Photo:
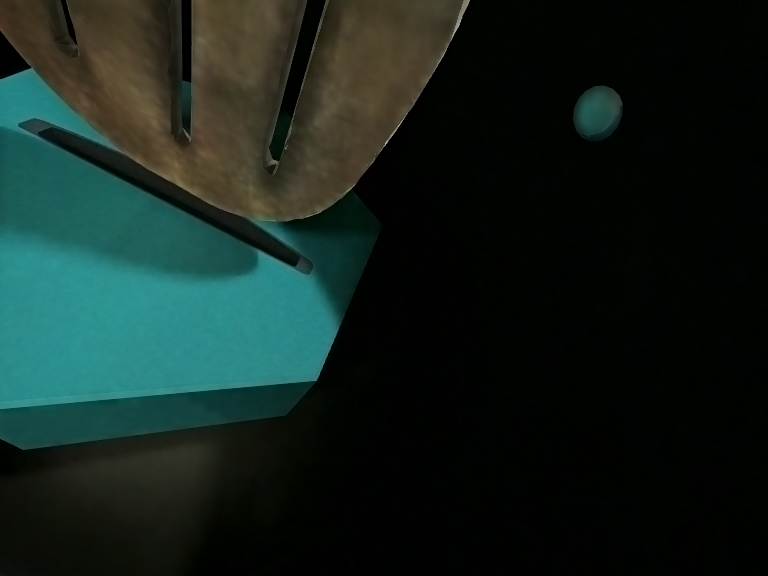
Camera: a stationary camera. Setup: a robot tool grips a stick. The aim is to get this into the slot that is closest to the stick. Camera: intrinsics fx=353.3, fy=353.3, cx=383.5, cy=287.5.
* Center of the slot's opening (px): (183, 196)
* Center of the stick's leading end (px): (182, 184)
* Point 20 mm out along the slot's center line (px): (182, 109)
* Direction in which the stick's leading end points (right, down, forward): [-0.44, 0.41, 0.80]
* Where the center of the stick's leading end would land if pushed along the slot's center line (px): (182, 202)

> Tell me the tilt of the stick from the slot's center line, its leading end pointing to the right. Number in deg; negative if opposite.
0

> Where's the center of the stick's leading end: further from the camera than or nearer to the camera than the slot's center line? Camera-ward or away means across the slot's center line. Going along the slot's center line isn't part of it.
Nearer

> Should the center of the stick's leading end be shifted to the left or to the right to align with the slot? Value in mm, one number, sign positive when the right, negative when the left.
0

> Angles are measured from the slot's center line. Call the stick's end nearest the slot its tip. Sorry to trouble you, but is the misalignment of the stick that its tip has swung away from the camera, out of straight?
Yes

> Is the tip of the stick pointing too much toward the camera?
No
